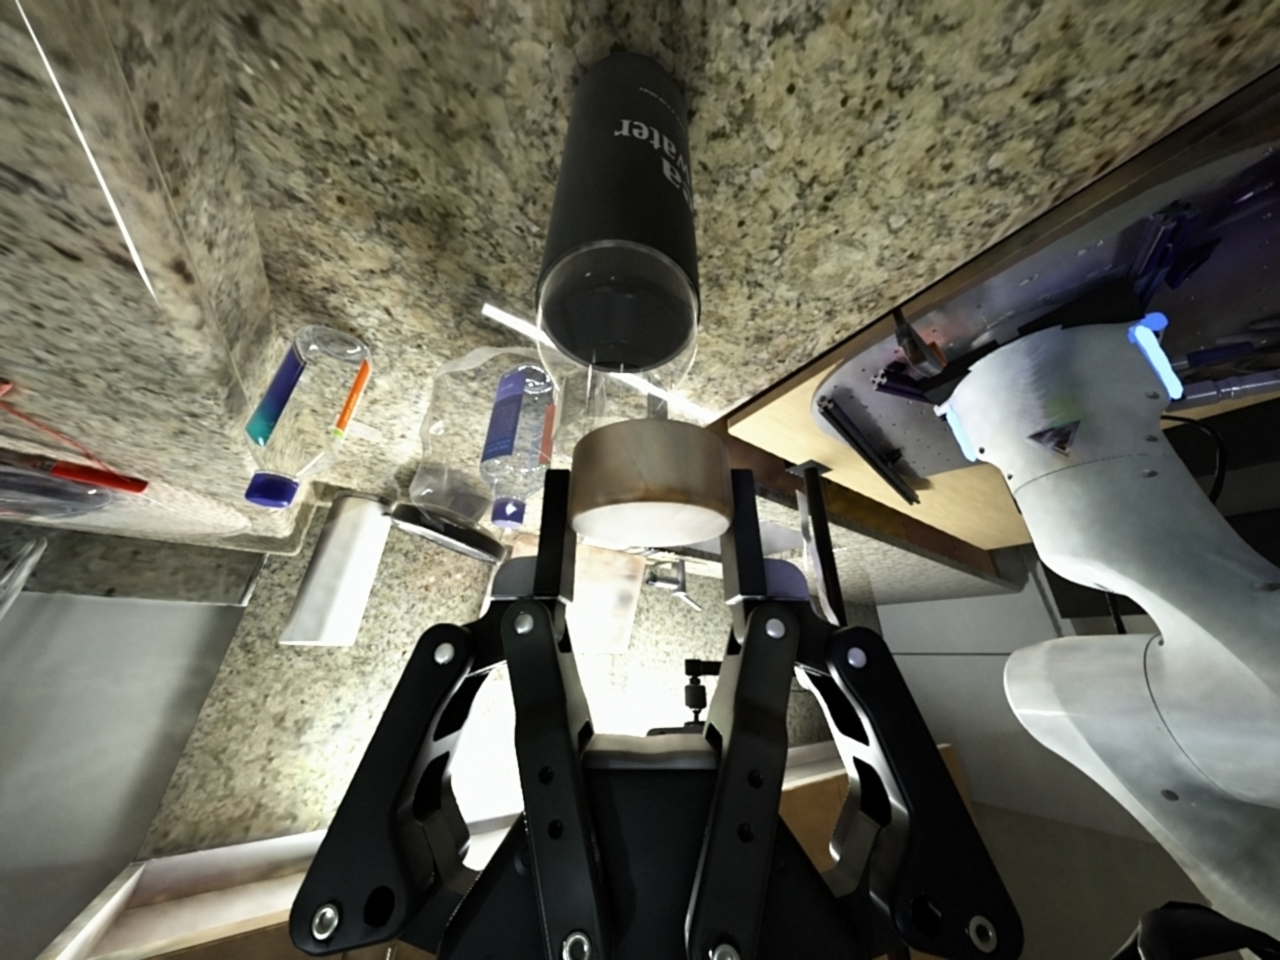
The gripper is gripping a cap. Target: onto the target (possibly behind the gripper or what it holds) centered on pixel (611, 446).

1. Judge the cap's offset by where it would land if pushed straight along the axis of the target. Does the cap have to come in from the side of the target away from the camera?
No
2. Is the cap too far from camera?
No
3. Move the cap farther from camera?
Yes
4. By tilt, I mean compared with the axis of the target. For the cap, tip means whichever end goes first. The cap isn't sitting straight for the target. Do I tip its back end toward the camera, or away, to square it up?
Toward
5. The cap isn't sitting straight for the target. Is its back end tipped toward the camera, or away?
Away
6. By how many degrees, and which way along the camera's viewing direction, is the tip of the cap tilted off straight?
2° toward the camera
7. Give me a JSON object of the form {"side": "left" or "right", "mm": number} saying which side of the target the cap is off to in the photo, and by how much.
{"side": "right", "mm": 13.5}
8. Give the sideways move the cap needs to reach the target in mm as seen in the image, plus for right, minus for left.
-13.5 mm
